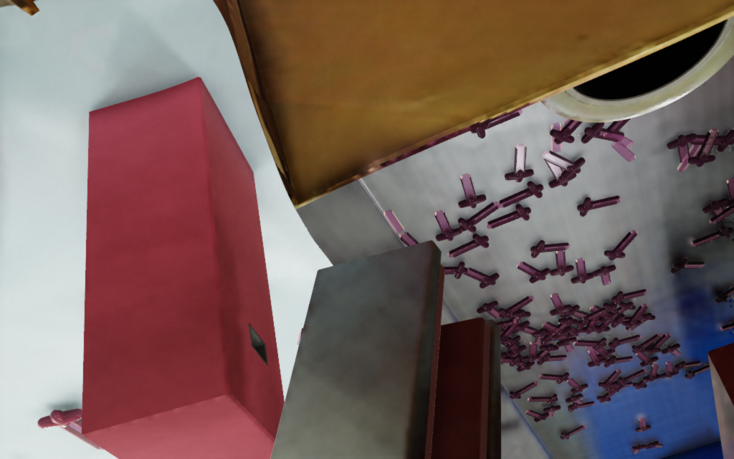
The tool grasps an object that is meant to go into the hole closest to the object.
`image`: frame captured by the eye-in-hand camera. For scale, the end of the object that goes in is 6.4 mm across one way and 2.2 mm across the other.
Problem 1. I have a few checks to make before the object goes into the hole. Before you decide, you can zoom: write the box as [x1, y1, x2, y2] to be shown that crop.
[220, 310, 320, 410]
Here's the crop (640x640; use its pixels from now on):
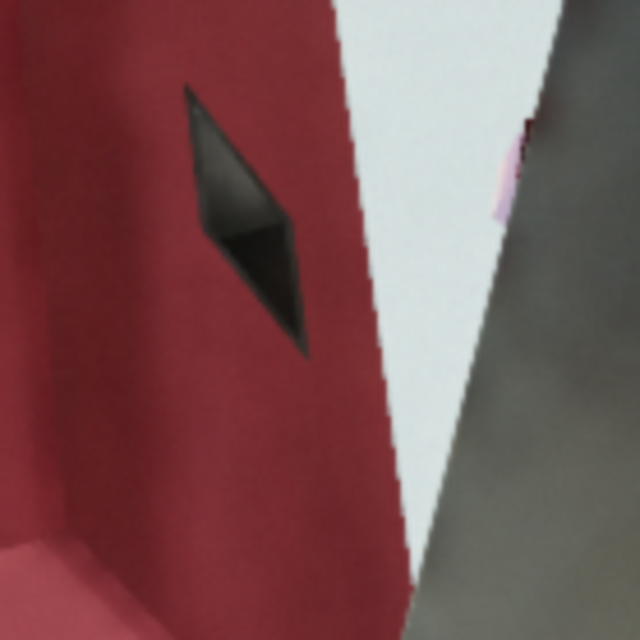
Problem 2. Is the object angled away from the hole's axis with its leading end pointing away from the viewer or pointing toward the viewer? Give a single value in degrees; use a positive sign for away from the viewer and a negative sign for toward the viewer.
20.4
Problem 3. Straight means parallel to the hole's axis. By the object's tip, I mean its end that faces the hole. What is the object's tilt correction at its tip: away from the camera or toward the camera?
The tip needs 20.4° toward the camera.
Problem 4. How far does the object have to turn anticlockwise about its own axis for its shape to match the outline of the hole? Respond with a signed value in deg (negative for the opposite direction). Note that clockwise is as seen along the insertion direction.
11.4
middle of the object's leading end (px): (523, 216)
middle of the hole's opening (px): (248, 224)
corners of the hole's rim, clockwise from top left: (195, 106), (284, 221), (299, 339), (209, 227)
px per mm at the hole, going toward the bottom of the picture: 31.3
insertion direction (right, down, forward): [-0.96, 0.28, 0.08]
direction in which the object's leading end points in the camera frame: [-0.86, 0.28, 0.42]
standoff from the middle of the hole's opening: 8.7 mm
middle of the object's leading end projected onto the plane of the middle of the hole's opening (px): (264, 288)
